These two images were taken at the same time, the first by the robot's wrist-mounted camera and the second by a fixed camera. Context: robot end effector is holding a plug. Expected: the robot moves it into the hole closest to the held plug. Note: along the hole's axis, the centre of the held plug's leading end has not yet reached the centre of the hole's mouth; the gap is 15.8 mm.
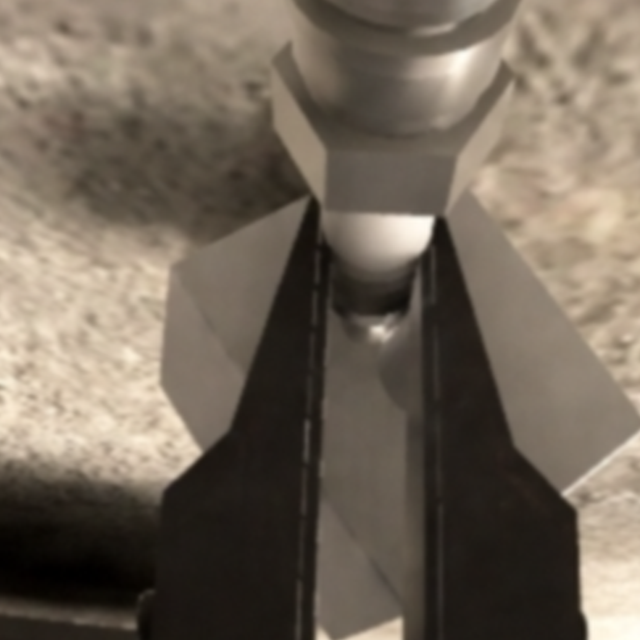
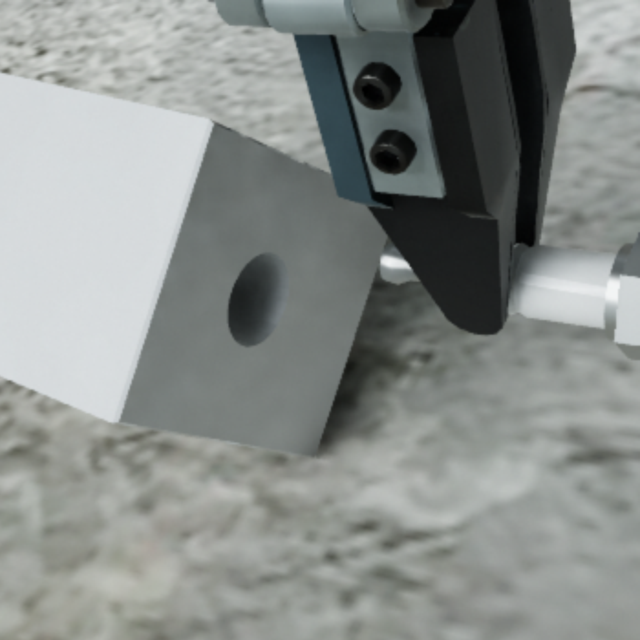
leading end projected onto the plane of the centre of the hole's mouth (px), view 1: [338, 371]
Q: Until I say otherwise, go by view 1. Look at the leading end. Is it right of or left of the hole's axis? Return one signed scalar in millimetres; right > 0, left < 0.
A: -13
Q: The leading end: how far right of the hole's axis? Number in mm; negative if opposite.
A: -13
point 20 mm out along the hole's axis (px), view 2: [367, 334]
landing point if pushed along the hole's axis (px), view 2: [302, 238]
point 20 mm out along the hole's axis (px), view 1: [482, 306]
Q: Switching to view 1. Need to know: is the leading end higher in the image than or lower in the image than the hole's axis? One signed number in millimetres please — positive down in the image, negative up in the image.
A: 2
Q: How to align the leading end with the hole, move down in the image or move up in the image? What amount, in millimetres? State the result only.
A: up, 2 mm
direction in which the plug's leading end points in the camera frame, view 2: [-0.81, -0.16, 0.56]
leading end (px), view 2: [387, 261]
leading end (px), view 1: [366, 323]
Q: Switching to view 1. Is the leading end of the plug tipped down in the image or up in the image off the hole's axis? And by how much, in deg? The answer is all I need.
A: down, 1°
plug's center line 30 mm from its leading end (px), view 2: [590, 288]
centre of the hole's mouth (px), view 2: [258, 300]
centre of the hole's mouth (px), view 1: [431, 368]
